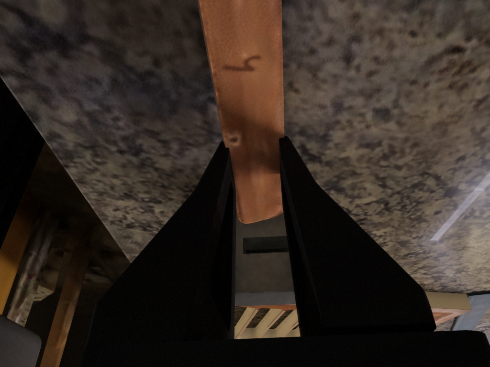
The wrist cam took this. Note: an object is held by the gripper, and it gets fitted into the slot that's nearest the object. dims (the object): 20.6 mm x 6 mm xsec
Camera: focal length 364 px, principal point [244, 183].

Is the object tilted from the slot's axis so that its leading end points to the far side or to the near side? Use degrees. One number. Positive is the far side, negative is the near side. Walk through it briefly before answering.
Leading end at [261, 214]
50 mm back along its center line: [251, 123]
If it were straight, that would be at [250, 137]
The difference has a component of 14.3 px to the far side
At about 2.23 px/mm, that's 14.3 / 2.23 = 6.4 mm
Its rear end leans asin(6.4 / 50) = 7° that way, so its leading end points to the near side
=> -7

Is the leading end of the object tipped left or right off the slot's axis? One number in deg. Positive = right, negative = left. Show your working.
Leading end at [261, 214]
50 mm back along its center line: [251, 123]
If it were straight, that would be at [250, 137]
The difference has a component of 2.6 px right
At about 3.05 px/mm, that's 2.6 / 3.05 = 0.9 mm
Its rear end leans asin(0.9 / 50) = 1° that way, so its leading end points left
=> -1

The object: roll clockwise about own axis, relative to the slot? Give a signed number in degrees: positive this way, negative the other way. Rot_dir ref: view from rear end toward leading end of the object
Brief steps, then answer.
Across its leading end, its midline runs from [242, 219] to [280, 210]
Matched to the slot, that would run from [241, 215] to [281, 213]
So it's rolled about 14° counterclockwise
=> -14

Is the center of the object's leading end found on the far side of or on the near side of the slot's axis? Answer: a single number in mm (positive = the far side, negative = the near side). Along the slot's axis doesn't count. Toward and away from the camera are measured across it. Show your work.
Leading end at [261, 214], slot at [265, 244]
Gap along the axis ≈ 30.7 mm
Pushed straight in, it lands at [265, 245]
Its miss has a component of 0.8 px to the near side
Scale that way ≈ 1.82 px/mm
Offset = 0.8 / 1.82 = 0.4 mm
=> -0.4

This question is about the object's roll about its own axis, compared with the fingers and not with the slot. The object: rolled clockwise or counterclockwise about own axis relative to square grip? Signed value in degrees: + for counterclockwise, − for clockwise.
13
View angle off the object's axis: 38°
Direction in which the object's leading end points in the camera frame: [0.10, 0.67, 0.73]
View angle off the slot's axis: 26°
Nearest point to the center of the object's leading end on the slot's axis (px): [262, 213]
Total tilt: 7°
